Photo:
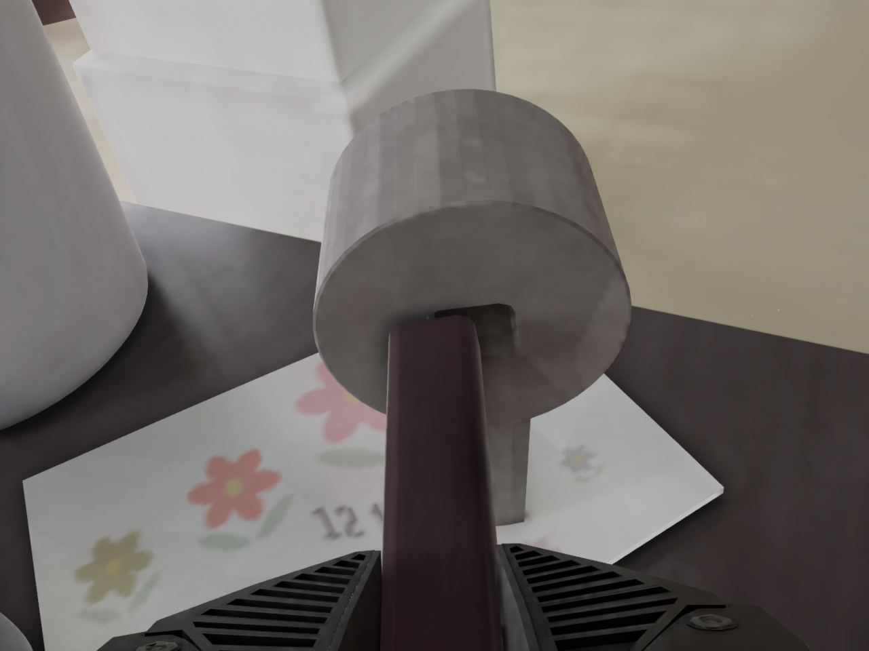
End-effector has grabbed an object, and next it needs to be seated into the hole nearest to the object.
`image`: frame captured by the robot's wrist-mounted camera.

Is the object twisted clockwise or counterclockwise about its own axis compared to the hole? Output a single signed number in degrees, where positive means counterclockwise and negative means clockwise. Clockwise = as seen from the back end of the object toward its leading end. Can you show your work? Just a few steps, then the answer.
Across its leading end, its midline runs from [392, 349] to [477, 336]
Matched to the hole, that would run from [392, 347] to [477, 338]
So it's rolled about 3° counterclockwise
=> 3
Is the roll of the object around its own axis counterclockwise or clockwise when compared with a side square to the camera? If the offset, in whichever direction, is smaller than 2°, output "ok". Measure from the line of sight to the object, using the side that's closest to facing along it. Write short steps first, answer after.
Across its leading end, its midline runs from [392, 349] to [477, 336]
Square to the camera, that would run from [391, 344] to [477, 341]
So it's rolled about 10° counterclockwise
=> counterclockwise
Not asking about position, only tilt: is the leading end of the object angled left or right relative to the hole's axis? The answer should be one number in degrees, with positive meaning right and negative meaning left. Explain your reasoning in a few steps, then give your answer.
Leading end at [434, 343]
50 mm back along its center line: [440, 525]
If it were straight, that would be at [442, 526]
The difference has a component of 2.5 px left
At about 5.16 px/mm, that's 2.5 / 5.16 = 0.5 mm
Its back end leans asin(0.5 / 50) = 1° that way, so its leading end points right
=> 1
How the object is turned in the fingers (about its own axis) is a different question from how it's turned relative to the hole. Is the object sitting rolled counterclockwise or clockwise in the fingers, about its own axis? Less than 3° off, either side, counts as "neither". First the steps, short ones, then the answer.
Across its leading end, its midline runs from [392, 349] to [477, 336]
Square in the fingers, that would run from [391, 345] to [477, 340]
So it's rolled about 8° counterclockwise
=> counterclockwise
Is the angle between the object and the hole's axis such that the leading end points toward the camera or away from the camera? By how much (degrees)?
1° away
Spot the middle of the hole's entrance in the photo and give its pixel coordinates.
[472, 332]
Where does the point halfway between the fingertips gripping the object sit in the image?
[442, 627]
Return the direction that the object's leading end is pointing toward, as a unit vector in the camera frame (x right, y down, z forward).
[-0.02, -0.69, 0.72]
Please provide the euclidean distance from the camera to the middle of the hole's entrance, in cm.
18.8 cm
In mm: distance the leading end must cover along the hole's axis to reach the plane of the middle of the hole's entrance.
2.5 mm
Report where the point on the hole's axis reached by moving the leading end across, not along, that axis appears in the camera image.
[472, 340]
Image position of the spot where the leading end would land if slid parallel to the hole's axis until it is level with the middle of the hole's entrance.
[434, 335]
